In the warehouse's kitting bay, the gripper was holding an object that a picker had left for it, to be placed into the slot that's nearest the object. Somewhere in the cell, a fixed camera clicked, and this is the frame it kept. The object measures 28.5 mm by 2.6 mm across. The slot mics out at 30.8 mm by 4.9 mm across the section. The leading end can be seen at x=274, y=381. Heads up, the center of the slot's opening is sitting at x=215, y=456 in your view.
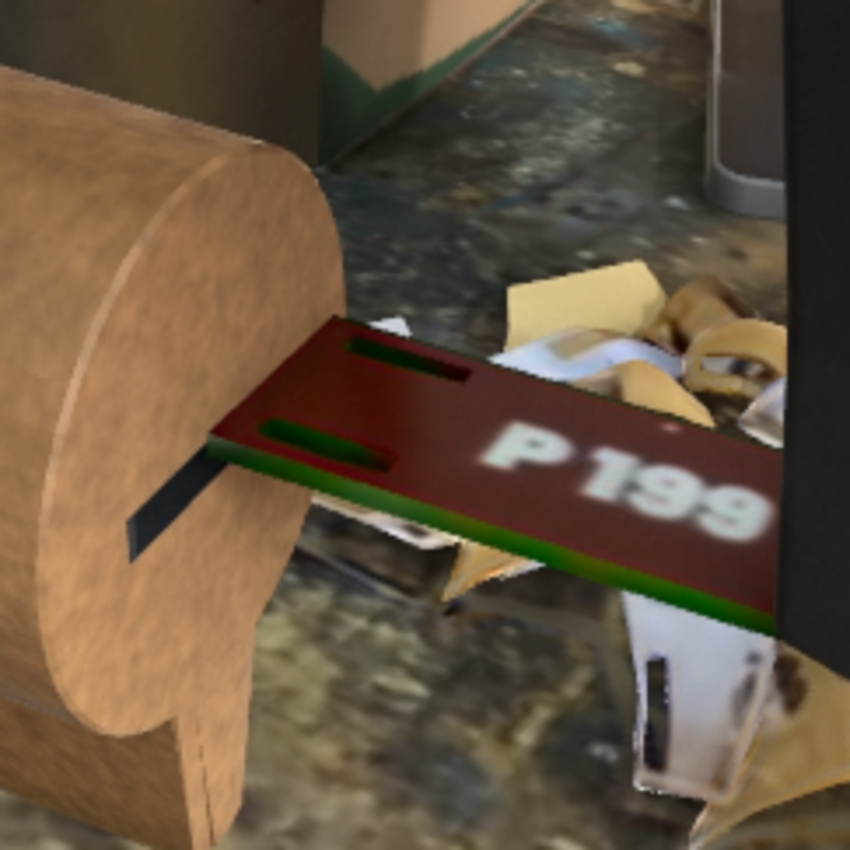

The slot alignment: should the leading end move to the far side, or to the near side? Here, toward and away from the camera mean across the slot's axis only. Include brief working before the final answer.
Leading end at x=274, y=381, slot at x=215, y=456
Gap along the axis ≈ 0.1 mm
Pushed straight in, it lands at x=273, y=380
Its miss has a component of 33.9 px to the far side
Scale that way ≈ 3.95 px/mm
Offset = 33.9 / 3.95 = 8.6 mm
So: Near side
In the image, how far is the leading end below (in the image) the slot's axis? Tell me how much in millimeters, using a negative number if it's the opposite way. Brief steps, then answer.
Leading end at x=274, y=381, slot at x=215, y=456
Gap along the axis ≈ 0.1 mm
Pushed straight in, it lands at x=273, y=380
Its miss has a component of 89.2 px toward the top of the picture
Scale that way ≈ 9.73 px/mm
Offset = 89.2 / 9.73 = 9.2 mm
So: -9.2
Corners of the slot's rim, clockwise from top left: x=134, y=514, x=286, y=366, x=285, y=405, x=136, y=556
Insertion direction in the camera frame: [-0.92, -0.33, 0.19]
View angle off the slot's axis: 66°
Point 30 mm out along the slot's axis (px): x=487, y=547
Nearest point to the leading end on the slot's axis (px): x=216, y=456
